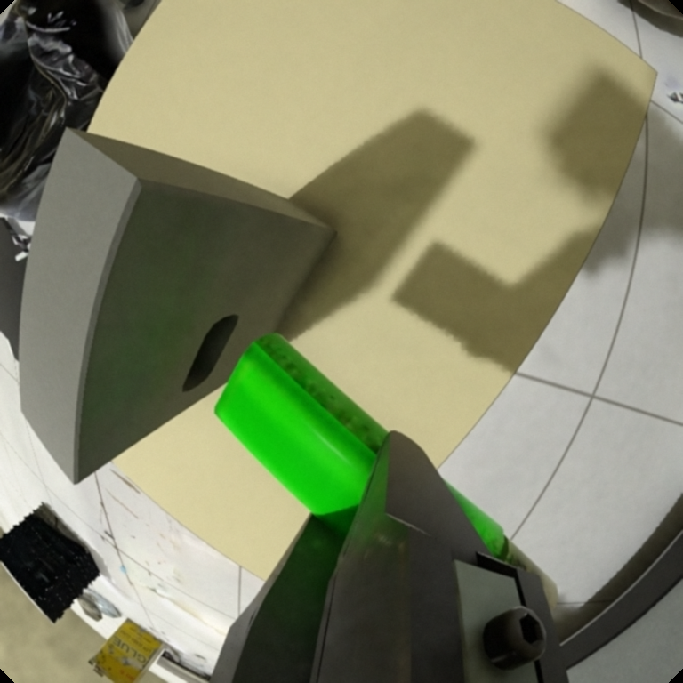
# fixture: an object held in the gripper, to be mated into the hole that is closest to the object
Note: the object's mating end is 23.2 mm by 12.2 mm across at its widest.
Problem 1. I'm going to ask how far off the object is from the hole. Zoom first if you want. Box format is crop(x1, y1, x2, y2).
crop(110, 220, 450, 560)
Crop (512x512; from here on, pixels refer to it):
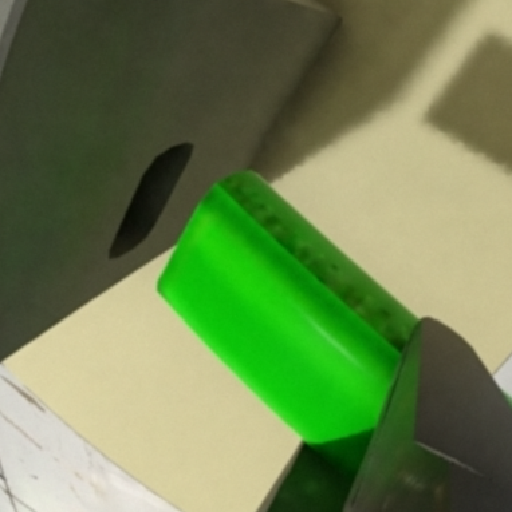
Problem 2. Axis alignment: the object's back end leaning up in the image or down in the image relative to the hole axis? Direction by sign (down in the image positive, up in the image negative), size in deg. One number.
6
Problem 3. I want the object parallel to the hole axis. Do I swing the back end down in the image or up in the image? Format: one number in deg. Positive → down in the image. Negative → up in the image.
-6
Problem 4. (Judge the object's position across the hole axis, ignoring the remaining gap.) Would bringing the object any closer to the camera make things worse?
Yes
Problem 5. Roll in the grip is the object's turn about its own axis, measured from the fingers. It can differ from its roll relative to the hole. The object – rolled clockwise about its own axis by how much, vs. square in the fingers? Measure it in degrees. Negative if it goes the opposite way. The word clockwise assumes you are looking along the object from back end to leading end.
0
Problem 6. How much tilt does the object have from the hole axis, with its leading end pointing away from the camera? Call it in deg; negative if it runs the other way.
8
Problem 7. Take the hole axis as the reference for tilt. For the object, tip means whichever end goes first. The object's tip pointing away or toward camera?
away
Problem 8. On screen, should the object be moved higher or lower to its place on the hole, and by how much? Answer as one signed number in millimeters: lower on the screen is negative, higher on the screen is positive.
-1.9 mm
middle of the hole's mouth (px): (149, 202)
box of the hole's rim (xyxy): [108, 142, 194, 259]
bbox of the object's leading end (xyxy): [156, 170, 257, 290]
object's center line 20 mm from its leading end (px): (306, 332)
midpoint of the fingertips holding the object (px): (386, 377)
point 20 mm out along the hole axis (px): (237, 275)
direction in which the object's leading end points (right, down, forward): [-0.74, -0.64, 0.22]
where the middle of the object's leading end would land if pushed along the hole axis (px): (134, 174)
